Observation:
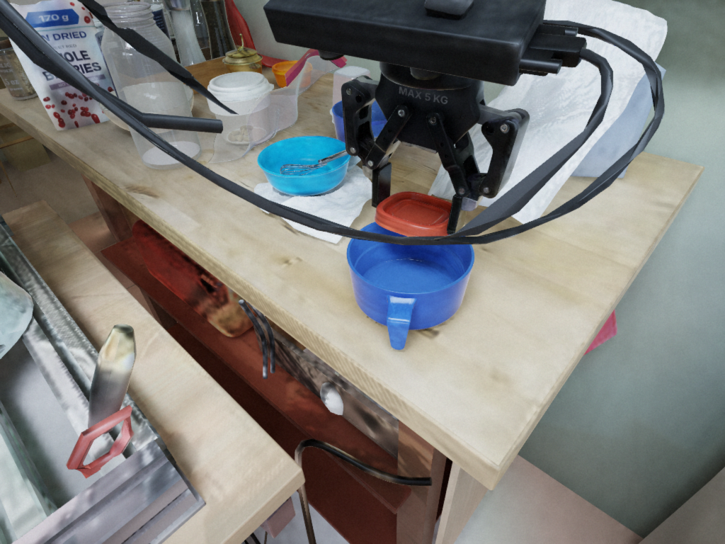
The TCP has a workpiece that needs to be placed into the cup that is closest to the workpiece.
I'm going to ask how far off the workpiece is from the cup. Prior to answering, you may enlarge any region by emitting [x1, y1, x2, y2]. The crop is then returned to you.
[240, 160, 510, 430]
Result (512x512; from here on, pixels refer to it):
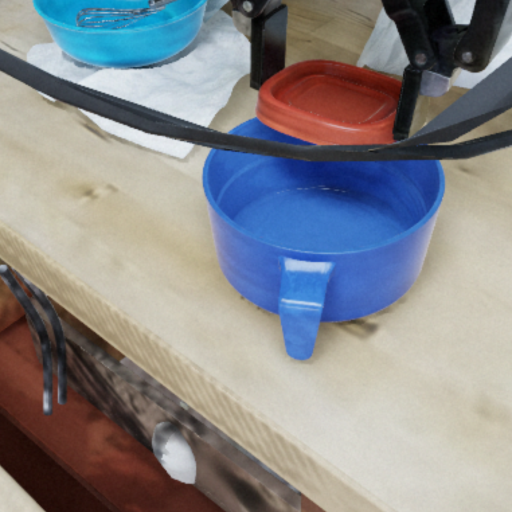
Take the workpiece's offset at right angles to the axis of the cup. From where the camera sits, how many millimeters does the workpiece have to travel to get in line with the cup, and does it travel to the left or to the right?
5.6 mm, to the left
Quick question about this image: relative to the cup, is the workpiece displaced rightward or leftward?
It's displaced rightward.
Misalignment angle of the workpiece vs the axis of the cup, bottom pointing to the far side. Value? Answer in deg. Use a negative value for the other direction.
-7
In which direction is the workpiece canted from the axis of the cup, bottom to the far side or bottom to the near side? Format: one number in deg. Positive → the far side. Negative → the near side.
-7
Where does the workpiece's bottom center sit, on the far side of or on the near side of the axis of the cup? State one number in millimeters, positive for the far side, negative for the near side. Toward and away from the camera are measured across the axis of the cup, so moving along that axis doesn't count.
32.1
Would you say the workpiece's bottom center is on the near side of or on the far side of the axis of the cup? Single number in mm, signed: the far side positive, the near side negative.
32.1
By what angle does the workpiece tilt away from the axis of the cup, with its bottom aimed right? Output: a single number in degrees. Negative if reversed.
-5
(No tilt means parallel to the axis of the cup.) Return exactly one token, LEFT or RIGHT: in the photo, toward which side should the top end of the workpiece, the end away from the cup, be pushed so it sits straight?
LEFT
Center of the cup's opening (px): [322, 171]
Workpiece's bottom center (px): [337, 114]
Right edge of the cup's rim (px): [440, 176]
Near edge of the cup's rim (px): [317, 249]
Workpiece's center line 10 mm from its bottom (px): [340, 95]
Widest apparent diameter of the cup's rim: 233 px
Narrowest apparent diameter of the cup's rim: 140 px
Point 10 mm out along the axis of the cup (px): [322, 153]
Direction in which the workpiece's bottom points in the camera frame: [-0.07, 0.83, 0.56]
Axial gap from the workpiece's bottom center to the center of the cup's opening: 9.1 mm
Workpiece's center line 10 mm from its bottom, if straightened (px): [338, 96]
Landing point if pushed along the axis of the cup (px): [336, 130]
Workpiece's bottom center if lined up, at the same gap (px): [322, 154]
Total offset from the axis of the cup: 32.6 mm
